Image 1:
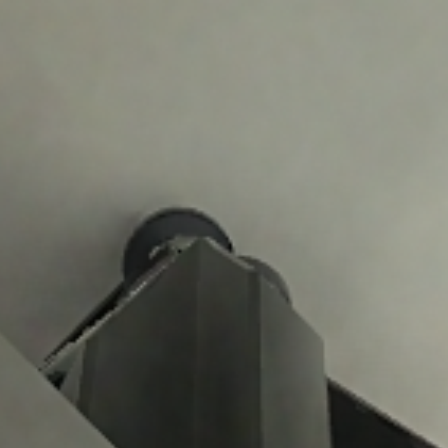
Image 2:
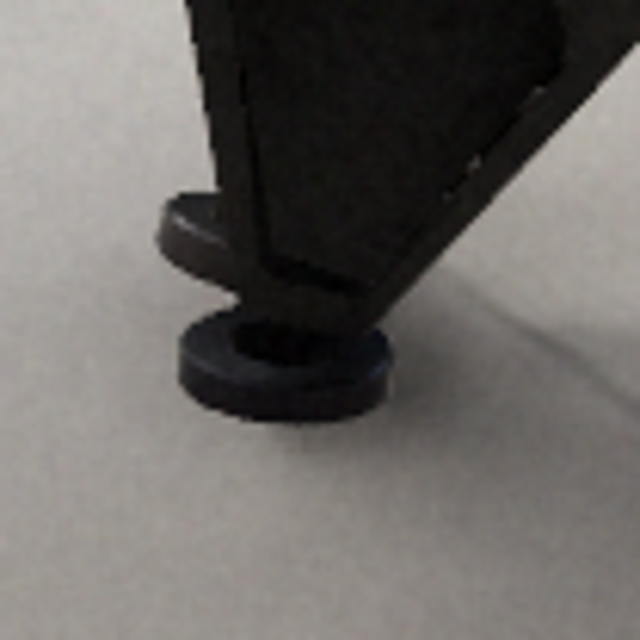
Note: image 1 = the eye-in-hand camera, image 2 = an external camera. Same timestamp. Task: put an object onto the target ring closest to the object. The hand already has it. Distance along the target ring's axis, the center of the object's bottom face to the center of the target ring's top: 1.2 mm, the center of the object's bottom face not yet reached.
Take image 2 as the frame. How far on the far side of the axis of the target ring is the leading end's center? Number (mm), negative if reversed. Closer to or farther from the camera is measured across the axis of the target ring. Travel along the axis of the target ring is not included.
5
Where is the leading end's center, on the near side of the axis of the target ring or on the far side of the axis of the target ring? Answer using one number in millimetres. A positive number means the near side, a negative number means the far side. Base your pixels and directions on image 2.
-5
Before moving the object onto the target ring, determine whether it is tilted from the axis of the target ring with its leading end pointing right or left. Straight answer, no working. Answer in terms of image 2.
Left
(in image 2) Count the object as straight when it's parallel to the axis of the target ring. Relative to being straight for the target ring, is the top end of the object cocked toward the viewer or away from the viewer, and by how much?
Away from the viewer, 7°
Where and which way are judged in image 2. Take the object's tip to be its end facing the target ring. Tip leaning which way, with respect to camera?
Toward the camera.
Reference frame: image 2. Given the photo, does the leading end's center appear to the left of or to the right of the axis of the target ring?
Left
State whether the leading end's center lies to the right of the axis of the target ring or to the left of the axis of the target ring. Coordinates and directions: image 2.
Left
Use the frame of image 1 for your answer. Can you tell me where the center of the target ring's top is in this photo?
(179, 268)
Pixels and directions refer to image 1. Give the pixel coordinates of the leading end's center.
(235, 305)
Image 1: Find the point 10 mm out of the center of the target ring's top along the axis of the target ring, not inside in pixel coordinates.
(185, 302)
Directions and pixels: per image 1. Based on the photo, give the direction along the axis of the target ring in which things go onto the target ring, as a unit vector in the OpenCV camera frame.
[-0.01, -0.09, 1.00]
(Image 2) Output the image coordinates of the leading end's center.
(255, 271)
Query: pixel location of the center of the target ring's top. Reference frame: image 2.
(288, 341)
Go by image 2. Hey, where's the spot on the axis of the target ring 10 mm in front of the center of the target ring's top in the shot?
(303, 131)
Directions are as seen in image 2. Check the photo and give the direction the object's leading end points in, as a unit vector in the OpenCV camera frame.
[-0.32, 0.93, 0.17]
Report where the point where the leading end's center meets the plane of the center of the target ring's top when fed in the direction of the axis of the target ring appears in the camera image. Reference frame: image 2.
(254, 295)
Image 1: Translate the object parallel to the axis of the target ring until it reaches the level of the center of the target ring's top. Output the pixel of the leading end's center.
(234, 301)
